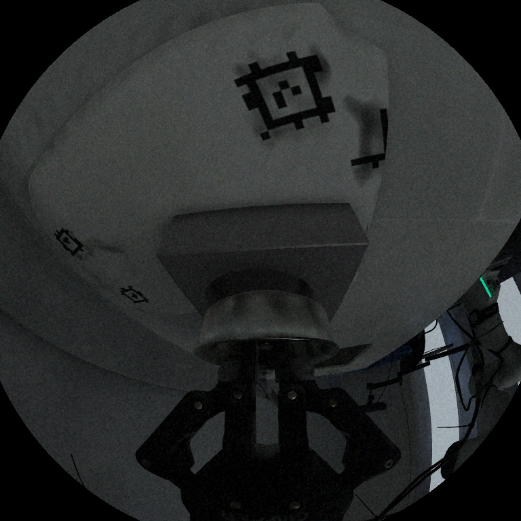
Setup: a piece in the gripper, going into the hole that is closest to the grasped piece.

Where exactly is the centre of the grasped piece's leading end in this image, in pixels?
x=265, y=311

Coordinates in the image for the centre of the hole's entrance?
x=259, y=301

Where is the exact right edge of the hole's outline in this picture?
x=312, y=300

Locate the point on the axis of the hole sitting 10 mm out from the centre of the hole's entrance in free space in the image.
x=258, y=314

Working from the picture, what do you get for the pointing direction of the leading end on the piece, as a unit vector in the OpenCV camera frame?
[0.00, -0.76, 0.65]

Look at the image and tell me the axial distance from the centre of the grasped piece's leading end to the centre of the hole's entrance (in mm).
14 mm

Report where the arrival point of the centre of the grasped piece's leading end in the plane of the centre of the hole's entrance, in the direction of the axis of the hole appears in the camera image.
x=265, y=292

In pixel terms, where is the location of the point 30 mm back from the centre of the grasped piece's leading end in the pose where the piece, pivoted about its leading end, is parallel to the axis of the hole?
x=265, y=360

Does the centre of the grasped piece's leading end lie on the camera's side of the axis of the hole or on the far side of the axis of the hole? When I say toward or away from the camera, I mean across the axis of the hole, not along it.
camera's side

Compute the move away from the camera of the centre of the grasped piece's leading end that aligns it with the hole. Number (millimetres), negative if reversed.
13
